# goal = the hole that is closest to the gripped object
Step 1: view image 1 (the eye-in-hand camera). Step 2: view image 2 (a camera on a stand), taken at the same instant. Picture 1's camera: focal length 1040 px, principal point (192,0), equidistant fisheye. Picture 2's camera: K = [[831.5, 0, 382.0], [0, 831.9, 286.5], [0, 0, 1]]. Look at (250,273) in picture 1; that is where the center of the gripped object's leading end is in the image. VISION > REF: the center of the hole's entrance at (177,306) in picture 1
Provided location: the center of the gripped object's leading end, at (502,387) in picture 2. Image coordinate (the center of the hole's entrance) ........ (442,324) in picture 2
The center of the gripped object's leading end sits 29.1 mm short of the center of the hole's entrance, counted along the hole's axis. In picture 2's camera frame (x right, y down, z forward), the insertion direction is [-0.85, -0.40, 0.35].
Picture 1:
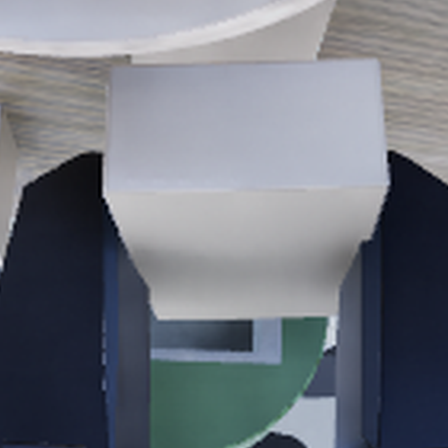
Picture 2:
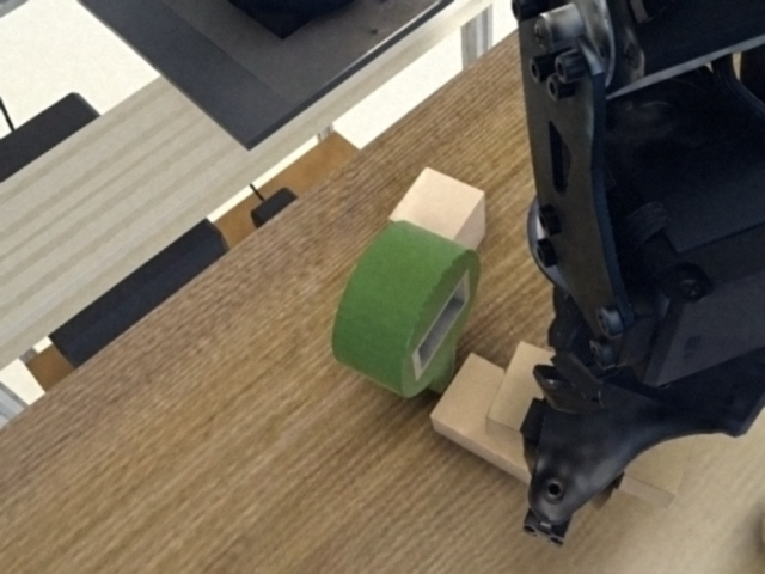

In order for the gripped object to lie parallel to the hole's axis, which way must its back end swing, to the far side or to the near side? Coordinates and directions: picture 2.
near side

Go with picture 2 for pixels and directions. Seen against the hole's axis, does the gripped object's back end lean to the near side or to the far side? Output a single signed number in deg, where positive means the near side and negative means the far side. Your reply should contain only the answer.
-2

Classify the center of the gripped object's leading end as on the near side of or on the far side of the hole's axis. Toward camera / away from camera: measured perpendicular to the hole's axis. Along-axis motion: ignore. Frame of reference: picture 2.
near side

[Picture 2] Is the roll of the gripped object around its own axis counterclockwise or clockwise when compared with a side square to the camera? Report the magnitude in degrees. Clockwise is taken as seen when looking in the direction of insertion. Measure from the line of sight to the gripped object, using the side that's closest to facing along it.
21 degrees clockwise

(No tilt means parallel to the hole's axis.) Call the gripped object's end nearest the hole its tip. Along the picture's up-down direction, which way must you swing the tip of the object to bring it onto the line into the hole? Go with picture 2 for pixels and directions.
Upward

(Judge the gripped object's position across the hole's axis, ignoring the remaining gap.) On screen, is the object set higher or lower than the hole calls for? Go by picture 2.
lower
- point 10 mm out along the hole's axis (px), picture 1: (177,293)
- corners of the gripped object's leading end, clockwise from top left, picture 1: (158,230), (342,226), (346,316), (156,320)
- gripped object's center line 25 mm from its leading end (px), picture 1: (248,225)
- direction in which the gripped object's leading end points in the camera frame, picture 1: [0.07, 0.50, 0.86]
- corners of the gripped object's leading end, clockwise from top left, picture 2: (519,339), (519,358), (485,434), (484,417)
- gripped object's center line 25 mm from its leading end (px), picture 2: (576,415)
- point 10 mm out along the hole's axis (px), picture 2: (468,337)
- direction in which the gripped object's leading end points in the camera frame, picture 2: [-0.89, -0.33, 0.32]
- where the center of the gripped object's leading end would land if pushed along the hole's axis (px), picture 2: (426,349)
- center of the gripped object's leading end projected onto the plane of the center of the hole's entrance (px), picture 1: (238,313)

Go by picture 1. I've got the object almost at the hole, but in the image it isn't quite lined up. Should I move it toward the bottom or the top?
top

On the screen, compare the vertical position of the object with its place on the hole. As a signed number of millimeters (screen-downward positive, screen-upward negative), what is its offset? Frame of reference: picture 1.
+1 mm
